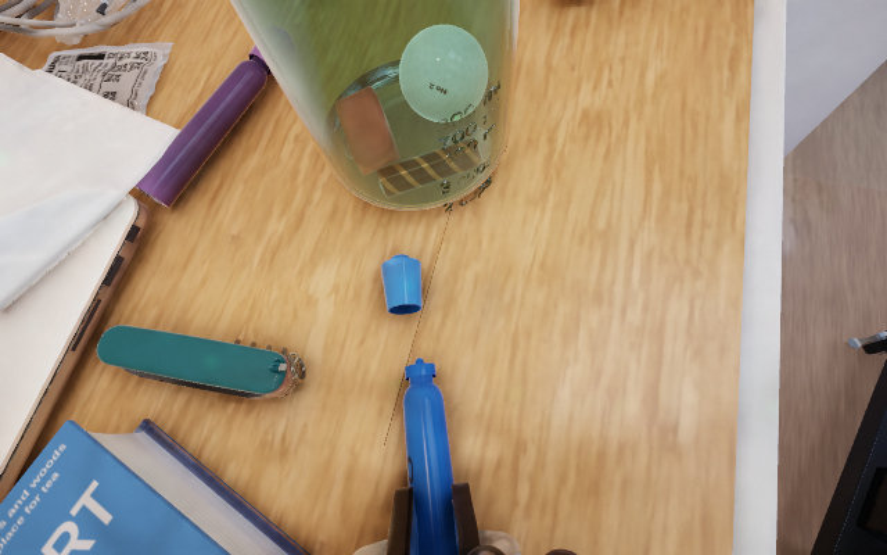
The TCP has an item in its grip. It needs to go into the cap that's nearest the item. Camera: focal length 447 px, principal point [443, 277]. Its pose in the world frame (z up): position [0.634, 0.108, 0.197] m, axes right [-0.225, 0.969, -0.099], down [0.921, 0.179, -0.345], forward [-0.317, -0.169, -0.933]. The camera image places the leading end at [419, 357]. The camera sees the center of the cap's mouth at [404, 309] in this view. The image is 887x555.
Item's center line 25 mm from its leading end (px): [425, 419]
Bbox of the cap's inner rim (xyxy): [388, 304, 420, 314]
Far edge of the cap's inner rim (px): [405, 314]
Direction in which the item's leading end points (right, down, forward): [-0.12, -0.93, 0.36]
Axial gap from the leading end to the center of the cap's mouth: 21.9 mm
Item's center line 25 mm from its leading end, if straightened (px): [424, 419]
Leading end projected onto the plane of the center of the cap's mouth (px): [414, 308]

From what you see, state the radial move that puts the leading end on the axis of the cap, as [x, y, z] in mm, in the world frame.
[1.4, -4.0, 0.5]

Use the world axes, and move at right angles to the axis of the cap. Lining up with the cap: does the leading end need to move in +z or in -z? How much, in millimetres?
0.5 mm +z

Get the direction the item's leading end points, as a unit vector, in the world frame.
[-0.94, -0.34, -0.01]
